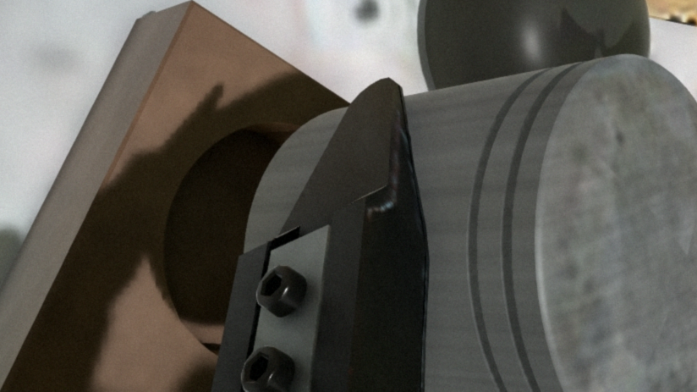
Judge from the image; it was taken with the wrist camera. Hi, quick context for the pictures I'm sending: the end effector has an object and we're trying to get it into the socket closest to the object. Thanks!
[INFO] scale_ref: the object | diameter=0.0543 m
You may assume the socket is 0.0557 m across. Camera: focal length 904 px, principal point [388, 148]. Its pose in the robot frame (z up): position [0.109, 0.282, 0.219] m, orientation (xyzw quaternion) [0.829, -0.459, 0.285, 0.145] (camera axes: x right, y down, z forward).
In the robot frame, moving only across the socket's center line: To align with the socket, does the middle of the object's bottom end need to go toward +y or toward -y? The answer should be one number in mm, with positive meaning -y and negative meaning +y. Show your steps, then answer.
Move toward the bottom of the picture ≈ -1.1 mm, along [-0.92, -0.38, 0.00]
Move away from the viewer ≈ 12.2 mm, along [0.38, -0.92, 0.00]
y: -1.1 × -0.38 + 12.2 × -0.92 = -10.8 mm
Final answer: 10.8
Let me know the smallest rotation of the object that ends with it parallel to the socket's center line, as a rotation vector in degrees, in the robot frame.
[-5, -9, 0]
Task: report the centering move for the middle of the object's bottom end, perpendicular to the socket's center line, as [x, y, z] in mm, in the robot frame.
[5.7, -10.9, 0.0]
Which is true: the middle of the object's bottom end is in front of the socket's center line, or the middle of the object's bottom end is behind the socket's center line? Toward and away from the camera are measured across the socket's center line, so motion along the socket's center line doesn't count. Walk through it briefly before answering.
Leading end at [370, 261], socket at [278, 244]
Gap along the axis ≈ 51.9 mm
Pushed straight in, it lands at [230, 243]
Its miss has a component of 48.3 px toward the viewer
Scale that way ≈ 3.95 px/mm
Offset = 48.3 / 3.95 = 12.2 mm
Final answer: In front
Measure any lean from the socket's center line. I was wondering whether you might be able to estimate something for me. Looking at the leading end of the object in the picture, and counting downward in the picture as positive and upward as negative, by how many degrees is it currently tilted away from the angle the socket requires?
+6°
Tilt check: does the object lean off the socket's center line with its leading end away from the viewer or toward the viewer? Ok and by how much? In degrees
Toward, 8°
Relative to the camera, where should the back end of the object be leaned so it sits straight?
Toward the camera
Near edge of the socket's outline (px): [163, 229]
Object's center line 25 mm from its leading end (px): [484, 259]
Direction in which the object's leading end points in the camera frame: [-0.72, 0.10, 0.69]
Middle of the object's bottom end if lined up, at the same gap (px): [424, 262]
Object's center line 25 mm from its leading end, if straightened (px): [467, 274]
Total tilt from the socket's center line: 10°
